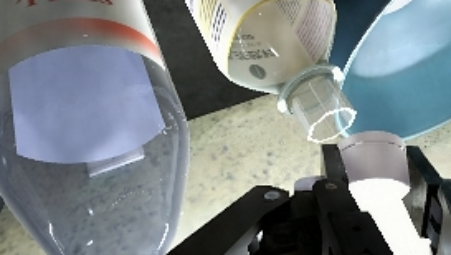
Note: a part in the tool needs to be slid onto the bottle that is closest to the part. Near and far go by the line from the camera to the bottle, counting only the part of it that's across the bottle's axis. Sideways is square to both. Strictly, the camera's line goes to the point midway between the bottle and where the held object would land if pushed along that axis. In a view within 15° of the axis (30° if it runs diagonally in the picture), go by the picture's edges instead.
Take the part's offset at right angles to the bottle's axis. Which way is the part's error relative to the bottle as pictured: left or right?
Right
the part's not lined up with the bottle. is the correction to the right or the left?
to the left
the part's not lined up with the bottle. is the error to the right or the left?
to the right
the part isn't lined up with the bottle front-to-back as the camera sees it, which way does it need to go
forward, toward the camera
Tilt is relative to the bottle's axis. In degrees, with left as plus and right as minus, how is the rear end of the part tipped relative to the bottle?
+24°
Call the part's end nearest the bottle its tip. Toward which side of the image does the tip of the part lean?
Right
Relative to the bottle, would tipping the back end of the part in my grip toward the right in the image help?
Yes
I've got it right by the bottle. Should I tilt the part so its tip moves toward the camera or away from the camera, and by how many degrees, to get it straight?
Tip toward the camera, 11°
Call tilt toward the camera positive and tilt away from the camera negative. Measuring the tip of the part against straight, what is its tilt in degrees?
-11°
